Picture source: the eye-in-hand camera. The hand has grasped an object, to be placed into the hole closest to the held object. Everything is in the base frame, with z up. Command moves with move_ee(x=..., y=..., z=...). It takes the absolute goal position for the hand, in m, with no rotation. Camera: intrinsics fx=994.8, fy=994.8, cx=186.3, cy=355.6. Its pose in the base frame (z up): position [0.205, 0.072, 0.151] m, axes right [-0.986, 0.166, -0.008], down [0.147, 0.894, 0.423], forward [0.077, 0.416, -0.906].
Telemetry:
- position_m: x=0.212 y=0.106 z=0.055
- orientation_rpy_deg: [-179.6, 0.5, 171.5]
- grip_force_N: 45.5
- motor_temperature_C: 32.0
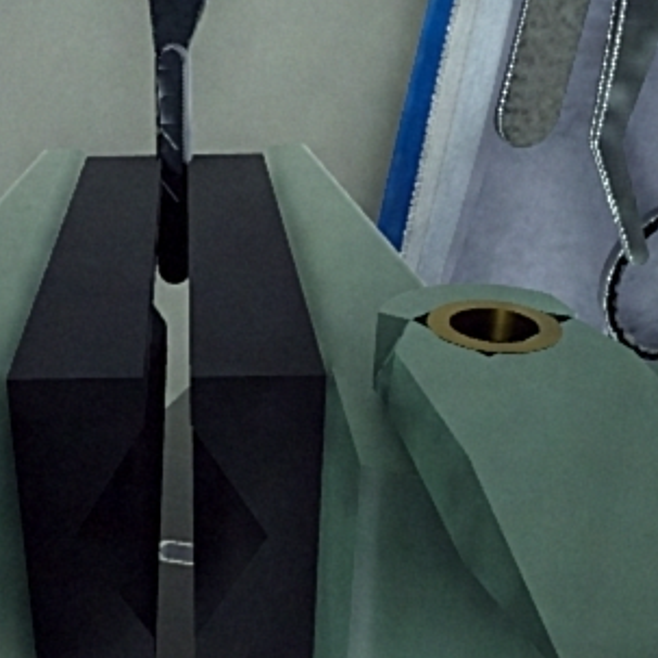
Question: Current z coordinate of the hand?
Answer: 0.055
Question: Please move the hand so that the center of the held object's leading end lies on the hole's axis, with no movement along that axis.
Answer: move_ee(x=0.208, y=0.107, z=0.052)
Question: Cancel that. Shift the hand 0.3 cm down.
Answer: move_ee(x=0.212, y=0.106, z=0.052)
